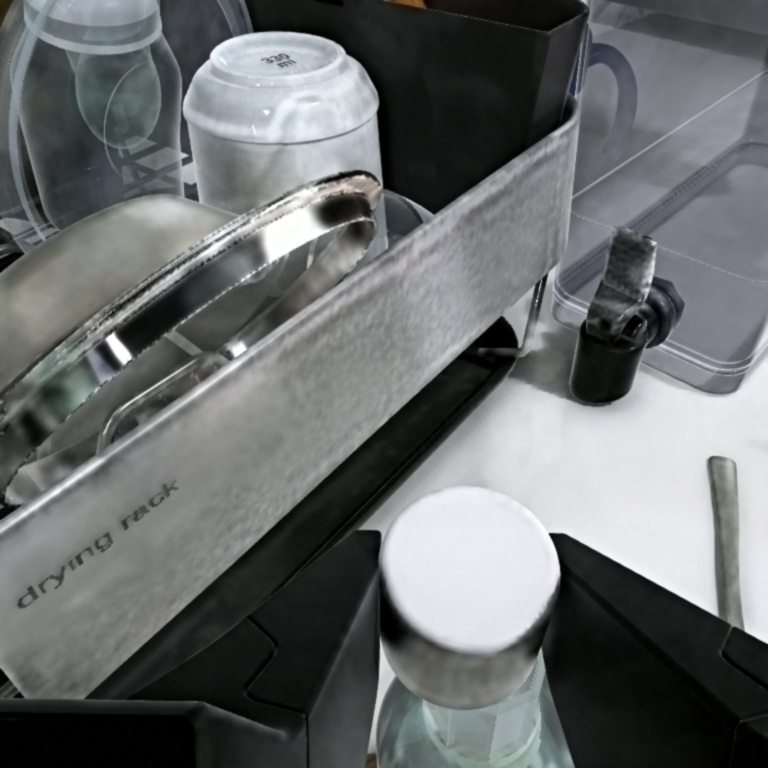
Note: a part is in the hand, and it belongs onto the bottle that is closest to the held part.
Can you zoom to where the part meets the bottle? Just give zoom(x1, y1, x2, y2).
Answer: zoom(280, 370, 640, 730)
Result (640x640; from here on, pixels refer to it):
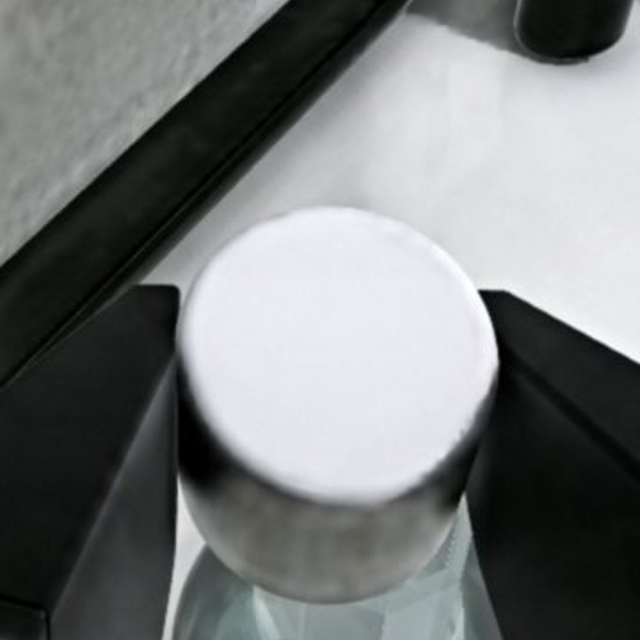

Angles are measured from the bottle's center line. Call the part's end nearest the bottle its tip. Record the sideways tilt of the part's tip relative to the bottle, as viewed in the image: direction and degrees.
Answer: Left, 2°

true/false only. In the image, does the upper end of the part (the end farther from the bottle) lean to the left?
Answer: false

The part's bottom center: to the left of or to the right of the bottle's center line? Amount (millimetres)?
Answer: 5 mm left

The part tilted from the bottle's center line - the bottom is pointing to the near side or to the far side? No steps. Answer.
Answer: Far side

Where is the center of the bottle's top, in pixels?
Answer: (373, 508)

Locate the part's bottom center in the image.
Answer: (318, 458)

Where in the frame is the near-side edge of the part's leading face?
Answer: (298, 604)

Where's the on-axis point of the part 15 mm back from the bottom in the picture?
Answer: (330, 377)

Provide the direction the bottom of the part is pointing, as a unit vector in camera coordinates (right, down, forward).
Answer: [0.02, 0.65, 0.76]

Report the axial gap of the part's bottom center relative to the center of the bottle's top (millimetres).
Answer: 8

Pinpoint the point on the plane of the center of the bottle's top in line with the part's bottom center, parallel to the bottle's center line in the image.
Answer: (314, 507)
